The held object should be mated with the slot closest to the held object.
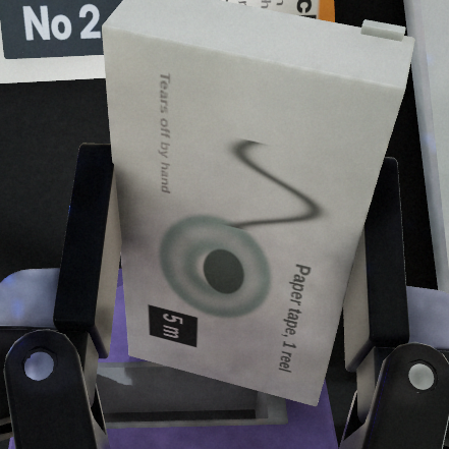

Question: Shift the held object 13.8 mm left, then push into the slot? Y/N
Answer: No. Twist the held object 19° counterclockwise, as seen from its tail end. Then make that move, and guide it straight in.
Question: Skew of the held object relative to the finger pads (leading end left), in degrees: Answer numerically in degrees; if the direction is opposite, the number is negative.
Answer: 1
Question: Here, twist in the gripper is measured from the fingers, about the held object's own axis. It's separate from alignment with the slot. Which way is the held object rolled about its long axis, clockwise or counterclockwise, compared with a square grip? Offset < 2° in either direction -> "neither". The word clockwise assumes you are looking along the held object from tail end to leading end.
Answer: Clockwise
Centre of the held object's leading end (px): [228, 356]
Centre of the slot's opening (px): [175, 392]
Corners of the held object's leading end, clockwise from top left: [149, 310], [327, 356], [316, 407], [128, 356]
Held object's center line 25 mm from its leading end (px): [235, 295]
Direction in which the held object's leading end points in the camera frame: [-0.05, 0.69, 0.72]
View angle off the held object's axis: 34°
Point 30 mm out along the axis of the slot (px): [176, 326]
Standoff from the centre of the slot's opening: 19.2 mm
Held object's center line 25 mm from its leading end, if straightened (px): [235, 294]
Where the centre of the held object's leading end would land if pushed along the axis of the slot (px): [224, 396]
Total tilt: 1°
